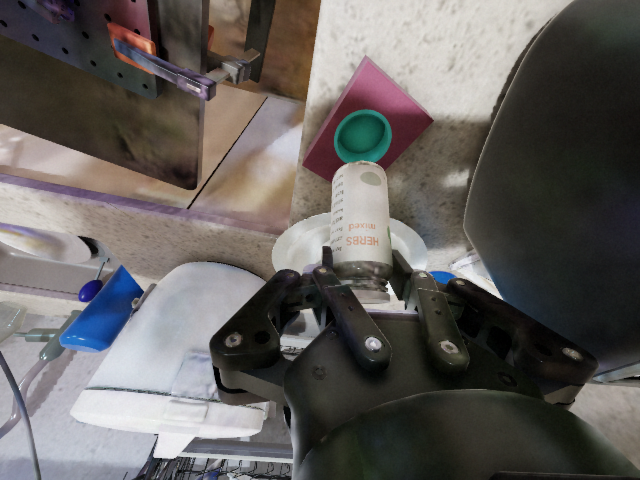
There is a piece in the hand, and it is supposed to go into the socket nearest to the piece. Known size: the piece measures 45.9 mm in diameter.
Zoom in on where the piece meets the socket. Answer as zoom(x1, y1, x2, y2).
zoom(240, 10, 580, 350)
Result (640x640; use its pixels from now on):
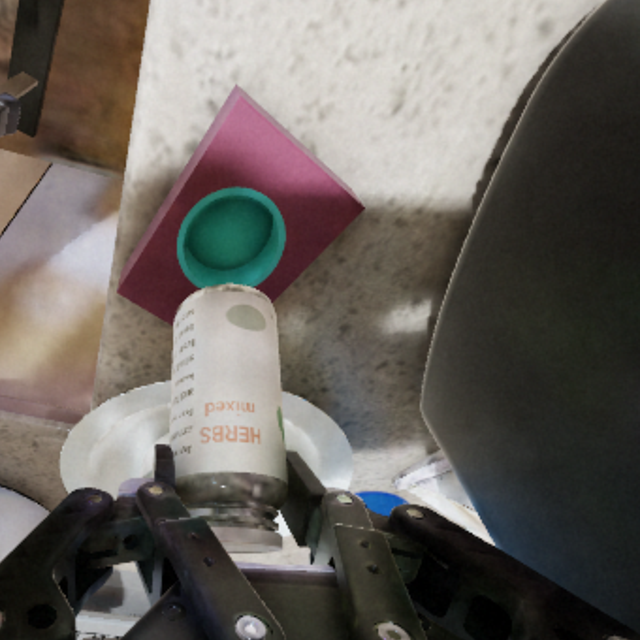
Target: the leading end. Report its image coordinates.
(223, 314)
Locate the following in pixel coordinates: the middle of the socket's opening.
(230, 246)
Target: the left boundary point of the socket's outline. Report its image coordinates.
(183, 255)
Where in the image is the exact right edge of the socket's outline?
(278, 236)
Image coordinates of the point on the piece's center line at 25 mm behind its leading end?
(224, 360)
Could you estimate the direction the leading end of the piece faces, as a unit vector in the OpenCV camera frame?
[0.05, -0.93, 0.36]
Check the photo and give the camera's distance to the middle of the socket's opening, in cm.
22.9 cm
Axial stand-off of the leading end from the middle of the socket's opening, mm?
38 mm
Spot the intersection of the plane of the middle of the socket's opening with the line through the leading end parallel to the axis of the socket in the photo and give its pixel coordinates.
(220, 273)
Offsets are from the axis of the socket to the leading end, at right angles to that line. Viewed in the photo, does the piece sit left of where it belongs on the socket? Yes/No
Yes
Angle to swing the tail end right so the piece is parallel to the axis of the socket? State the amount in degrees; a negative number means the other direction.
4
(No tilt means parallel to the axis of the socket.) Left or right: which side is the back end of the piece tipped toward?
Left
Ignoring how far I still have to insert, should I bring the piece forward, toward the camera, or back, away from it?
I should bring it forward.
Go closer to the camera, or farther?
Closer.
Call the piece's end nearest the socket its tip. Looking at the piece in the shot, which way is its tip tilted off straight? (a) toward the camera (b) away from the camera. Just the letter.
a
